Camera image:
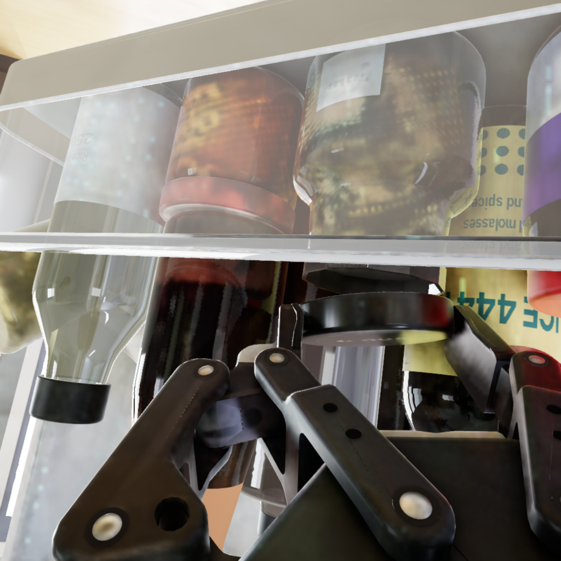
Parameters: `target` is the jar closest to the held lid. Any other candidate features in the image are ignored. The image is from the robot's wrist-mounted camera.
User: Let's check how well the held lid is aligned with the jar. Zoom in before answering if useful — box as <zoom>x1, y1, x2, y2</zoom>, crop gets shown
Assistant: <zoom>260, 130, 530, 400</zoom>
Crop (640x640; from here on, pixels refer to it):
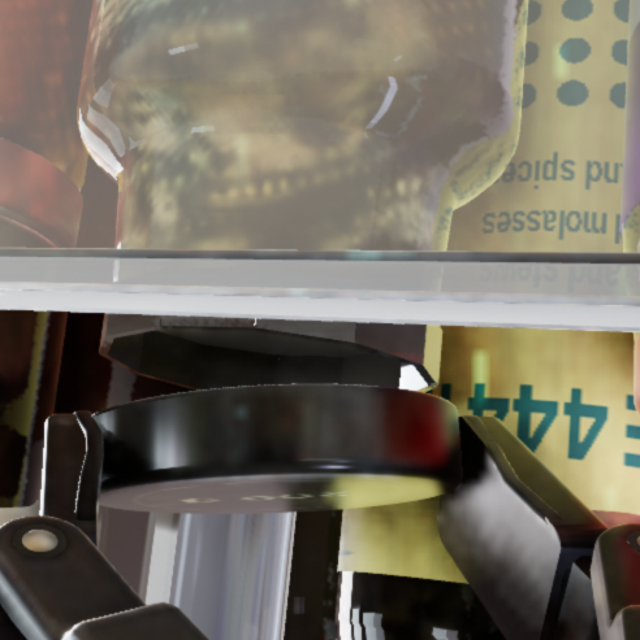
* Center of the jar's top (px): (261, 371)
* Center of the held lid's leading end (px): (261, 422)
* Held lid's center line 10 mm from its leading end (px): (265, 484)
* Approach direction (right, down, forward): [0.16, -0.97, 0.19]
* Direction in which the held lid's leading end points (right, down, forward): [-0.01, -0.97, 0.24]
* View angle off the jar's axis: 78°
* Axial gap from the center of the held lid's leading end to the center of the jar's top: 7 mm
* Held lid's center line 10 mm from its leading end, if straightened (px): (253, 484)
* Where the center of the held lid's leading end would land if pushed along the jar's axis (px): (266, 377)
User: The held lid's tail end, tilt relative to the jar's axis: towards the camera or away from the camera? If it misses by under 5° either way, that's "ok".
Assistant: ok
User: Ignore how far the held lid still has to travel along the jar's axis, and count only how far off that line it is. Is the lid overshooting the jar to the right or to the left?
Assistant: right
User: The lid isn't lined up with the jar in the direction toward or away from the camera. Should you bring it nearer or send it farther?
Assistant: Nearer
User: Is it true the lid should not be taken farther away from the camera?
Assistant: Yes
